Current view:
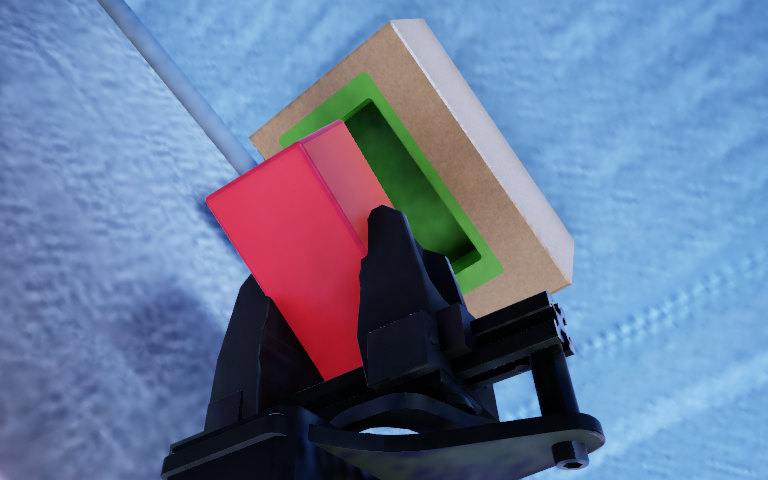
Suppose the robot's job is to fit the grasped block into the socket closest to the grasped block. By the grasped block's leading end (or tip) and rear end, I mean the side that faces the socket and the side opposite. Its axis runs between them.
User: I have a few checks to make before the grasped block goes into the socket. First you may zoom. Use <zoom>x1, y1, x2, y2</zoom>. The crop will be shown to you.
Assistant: <zoom>140, 0, 590, 450</zoom>
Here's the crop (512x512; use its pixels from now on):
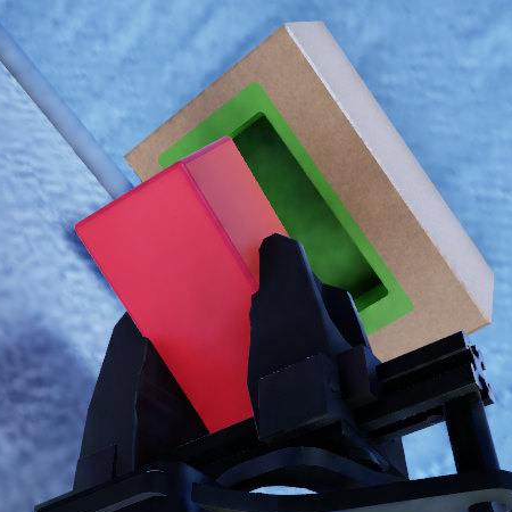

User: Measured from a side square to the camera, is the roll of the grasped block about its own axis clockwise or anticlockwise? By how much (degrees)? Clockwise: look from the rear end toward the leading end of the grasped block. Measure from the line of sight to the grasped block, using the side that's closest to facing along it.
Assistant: 18° clockwise

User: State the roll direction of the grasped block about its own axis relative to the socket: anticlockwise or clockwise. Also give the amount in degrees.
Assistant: 6° clockwise

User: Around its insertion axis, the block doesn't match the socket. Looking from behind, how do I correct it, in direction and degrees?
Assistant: Counter-clockwise by 6°

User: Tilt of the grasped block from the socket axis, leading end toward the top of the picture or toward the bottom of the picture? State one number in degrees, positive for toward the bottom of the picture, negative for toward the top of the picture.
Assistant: -1

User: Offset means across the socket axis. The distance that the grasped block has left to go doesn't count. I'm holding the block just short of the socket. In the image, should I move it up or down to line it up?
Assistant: up
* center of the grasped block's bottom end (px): (245, 271)
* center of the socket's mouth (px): (283, 232)
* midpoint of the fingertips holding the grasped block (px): (232, 296)
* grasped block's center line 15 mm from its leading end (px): (224, 293)
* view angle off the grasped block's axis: 27°
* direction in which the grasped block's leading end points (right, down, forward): [0.27, -0.34, 0.90]
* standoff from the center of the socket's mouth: 29.7 mm
